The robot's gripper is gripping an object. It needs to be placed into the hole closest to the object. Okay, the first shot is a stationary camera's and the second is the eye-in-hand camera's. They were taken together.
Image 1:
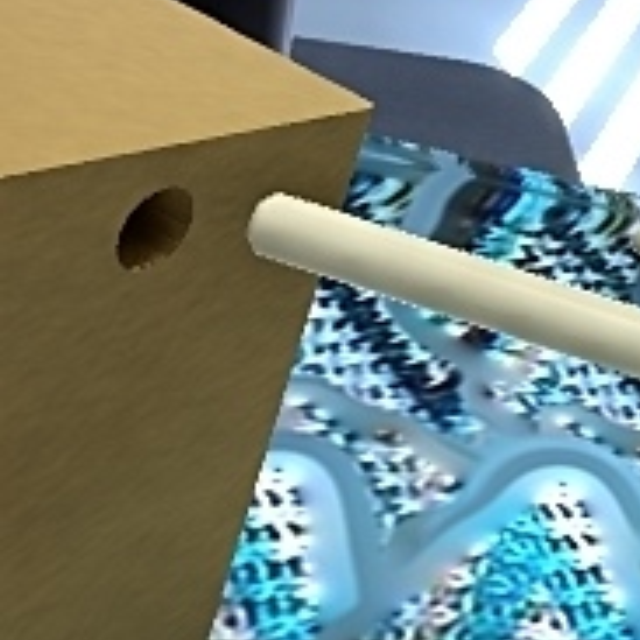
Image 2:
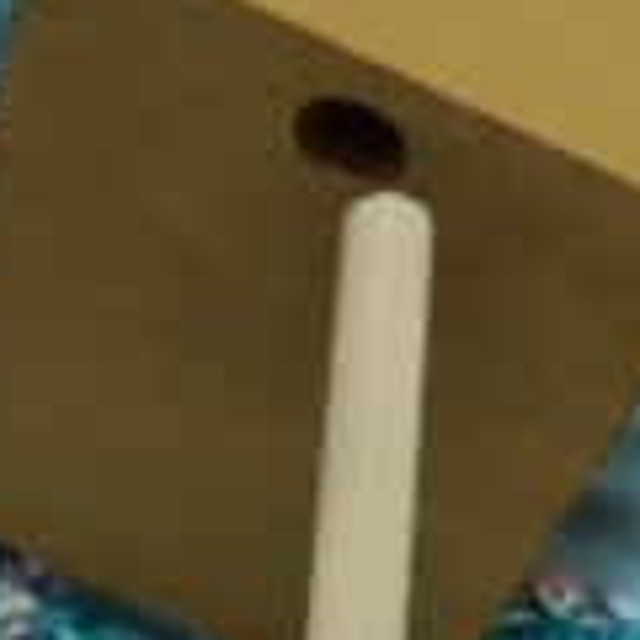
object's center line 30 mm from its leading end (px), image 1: (576, 322)
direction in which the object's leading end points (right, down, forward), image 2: [0.09, -0.91, 0.40]
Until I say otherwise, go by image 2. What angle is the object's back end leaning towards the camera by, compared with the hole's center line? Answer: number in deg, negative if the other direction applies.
4.0
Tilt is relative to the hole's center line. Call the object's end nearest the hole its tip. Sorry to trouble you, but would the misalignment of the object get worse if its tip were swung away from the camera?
Yes
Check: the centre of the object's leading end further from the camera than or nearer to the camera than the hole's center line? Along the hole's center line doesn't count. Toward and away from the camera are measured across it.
nearer
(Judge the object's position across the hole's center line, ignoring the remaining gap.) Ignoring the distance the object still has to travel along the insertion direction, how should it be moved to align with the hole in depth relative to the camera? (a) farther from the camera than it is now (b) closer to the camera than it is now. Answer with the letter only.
a
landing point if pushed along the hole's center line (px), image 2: (420, 141)
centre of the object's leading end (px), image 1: (258, 220)
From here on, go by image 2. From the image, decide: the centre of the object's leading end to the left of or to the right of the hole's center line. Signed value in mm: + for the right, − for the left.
4.3
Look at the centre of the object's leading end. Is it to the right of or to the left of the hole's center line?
right
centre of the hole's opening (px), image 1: (156, 229)
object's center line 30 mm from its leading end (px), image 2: (359, 589)
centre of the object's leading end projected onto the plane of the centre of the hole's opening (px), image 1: (201, 188)
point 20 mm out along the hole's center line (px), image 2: (251, 366)
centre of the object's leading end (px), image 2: (389, 212)
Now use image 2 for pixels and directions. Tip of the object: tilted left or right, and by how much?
Left by 14.9°
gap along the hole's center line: 6.5 mm
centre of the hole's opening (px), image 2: (350, 142)
